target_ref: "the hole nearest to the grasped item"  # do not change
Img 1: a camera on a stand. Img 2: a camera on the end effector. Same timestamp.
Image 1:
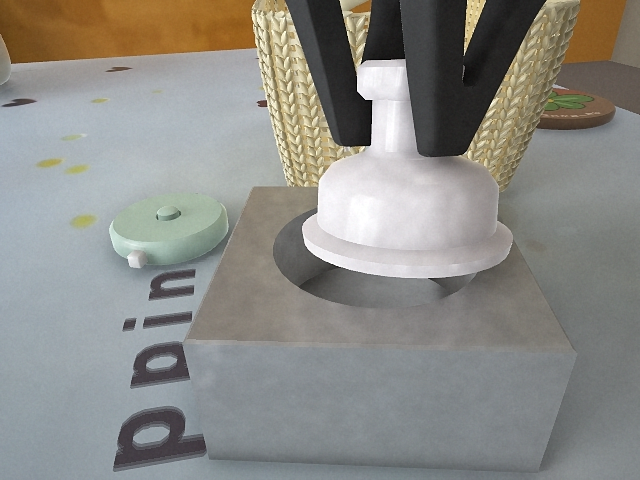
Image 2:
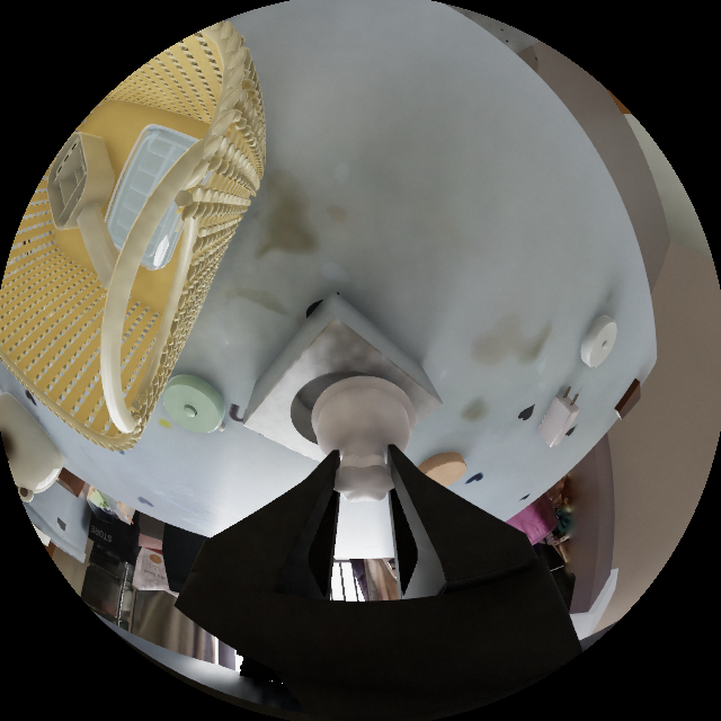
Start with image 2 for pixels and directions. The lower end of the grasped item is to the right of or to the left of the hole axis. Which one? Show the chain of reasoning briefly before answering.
Leading end at [363, 420], hole at [344, 415]
Gap along the axis ≈ 5.8 mm
Pushed straight in, it lands at [361, 412]
Its miss has a component of 17.8 px to the right
Scale that way ≈ 1.88 px/mm
Offset = 17.8 / 1.88 = 9.5 mm
Answer: Right
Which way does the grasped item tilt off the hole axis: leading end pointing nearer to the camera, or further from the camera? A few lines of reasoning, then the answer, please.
If it were straight, the grasped item would be seen about 46° from end-on
It's seen about 38° from end-on
Its back end leans 46 - 38 = 8° nearer to the camera, so its leading end points further from the camera
Answer: Further
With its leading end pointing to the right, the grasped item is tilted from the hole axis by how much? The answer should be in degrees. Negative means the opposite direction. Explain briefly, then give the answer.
Leading end at [363, 420]
30 mm back along its center line: [363, 463]
If it were straight, that would be at [373, 468]
The difference has a component of 8.8 px to the left
At about 2.35 px/mm, that's 8.8 / 2.35 = 3.7 mm
Its back end leans asin(3.7 / 30) = 7° that way, so its leading end points to the right
Answer: 7
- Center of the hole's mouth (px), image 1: [374, 243]
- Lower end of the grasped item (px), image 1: [403, 237]
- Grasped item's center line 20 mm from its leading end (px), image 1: [407, 161]
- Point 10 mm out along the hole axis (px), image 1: [376, 212]
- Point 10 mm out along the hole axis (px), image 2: [346, 428]
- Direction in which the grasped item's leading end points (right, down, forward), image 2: [0.01, -0.41, 0.91]
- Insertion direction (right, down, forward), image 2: [-0.13, -0.53, 0.84]
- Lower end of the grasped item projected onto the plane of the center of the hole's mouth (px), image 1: [402, 256]
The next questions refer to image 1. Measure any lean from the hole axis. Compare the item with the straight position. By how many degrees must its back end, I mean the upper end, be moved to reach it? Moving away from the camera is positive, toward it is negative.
-11°
